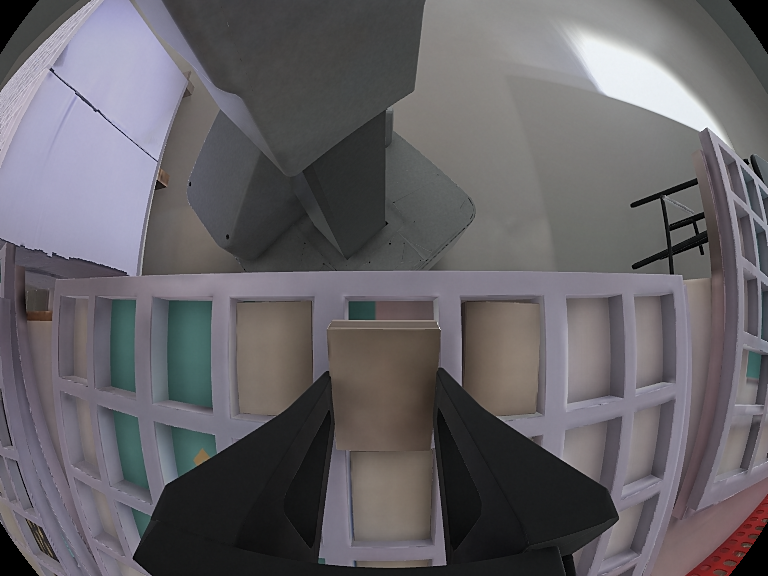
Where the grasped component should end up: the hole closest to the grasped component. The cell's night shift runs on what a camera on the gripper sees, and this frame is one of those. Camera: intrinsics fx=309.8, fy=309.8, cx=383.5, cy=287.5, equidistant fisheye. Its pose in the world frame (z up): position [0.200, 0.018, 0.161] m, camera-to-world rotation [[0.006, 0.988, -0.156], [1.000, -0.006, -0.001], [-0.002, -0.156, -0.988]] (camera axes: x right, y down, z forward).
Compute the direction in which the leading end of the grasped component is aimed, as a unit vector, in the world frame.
[-0.36, 0.01, -0.93]
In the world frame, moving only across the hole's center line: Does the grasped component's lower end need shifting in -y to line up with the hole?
no
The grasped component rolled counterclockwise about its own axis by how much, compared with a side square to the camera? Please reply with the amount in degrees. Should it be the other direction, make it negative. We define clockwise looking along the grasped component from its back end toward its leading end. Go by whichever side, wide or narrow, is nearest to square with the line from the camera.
1
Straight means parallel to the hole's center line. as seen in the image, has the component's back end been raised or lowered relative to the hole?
it's been lowered.
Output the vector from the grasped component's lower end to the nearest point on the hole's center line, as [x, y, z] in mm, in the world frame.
[-7.0, 3.5, 0.0]
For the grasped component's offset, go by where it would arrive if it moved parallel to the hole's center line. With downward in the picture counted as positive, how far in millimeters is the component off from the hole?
+7 mm
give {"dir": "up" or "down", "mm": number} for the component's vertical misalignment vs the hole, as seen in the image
{"dir": "down", "mm": 7}
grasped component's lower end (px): [383, 384]
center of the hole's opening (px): [392, 364]
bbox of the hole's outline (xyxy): [344, 296, 439, 428]
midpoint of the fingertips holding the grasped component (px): [383, 382]
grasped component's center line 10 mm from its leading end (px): [383, 398]
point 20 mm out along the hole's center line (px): [393, 369]
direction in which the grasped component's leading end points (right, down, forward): [0.01, -0.21, 0.98]
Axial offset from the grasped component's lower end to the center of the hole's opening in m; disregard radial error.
Unclear when looking along the axis: probably 0.002 to 0.016 m. A look from the side would settle it.
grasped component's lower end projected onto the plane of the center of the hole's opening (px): [383, 380]
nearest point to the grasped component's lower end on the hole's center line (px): [392, 366]
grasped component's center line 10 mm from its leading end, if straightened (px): [383, 388]
